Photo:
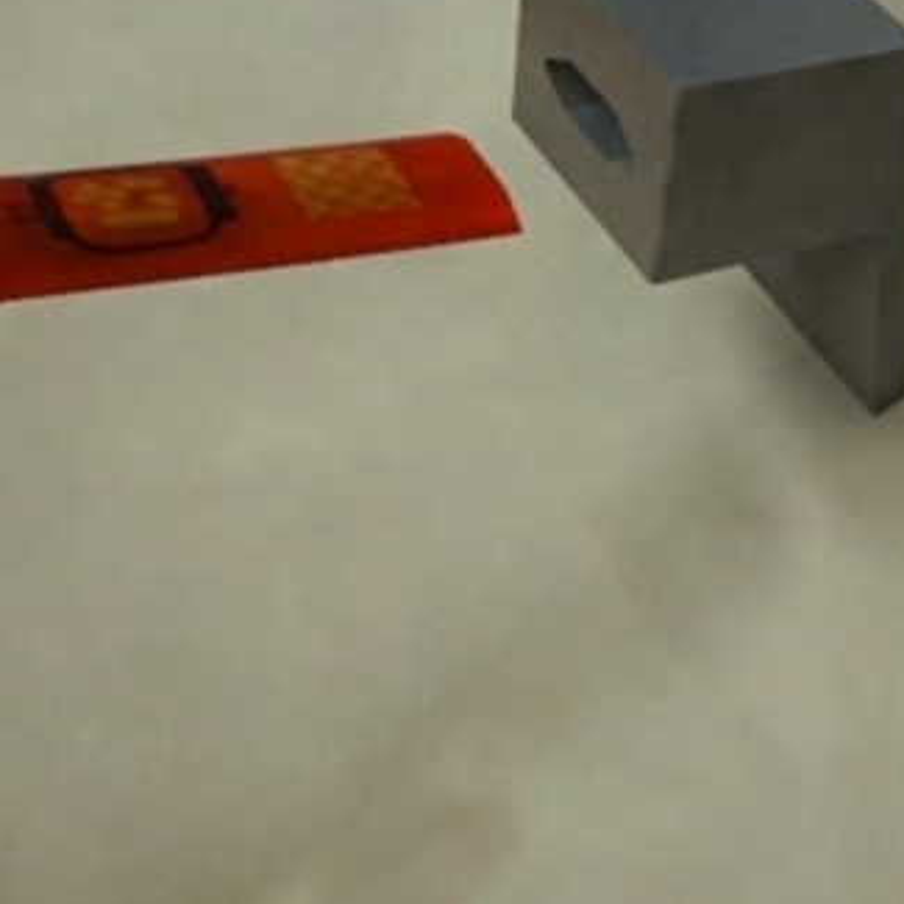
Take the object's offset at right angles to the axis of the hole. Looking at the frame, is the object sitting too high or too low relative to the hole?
Too low

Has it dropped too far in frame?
Yes

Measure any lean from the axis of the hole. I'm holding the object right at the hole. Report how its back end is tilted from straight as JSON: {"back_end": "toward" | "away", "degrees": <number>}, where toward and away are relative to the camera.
{"back_end": "toward", "degrees": 3}

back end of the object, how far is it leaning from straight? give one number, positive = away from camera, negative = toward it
-3°

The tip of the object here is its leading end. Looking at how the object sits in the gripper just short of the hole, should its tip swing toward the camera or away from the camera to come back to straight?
Its tip should swing 3° toward the camera.

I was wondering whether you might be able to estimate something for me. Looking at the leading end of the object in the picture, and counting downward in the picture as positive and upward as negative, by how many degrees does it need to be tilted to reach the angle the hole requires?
-4°

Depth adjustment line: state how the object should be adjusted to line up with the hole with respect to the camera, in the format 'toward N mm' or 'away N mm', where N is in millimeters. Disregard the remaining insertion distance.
toward 4.0 mm
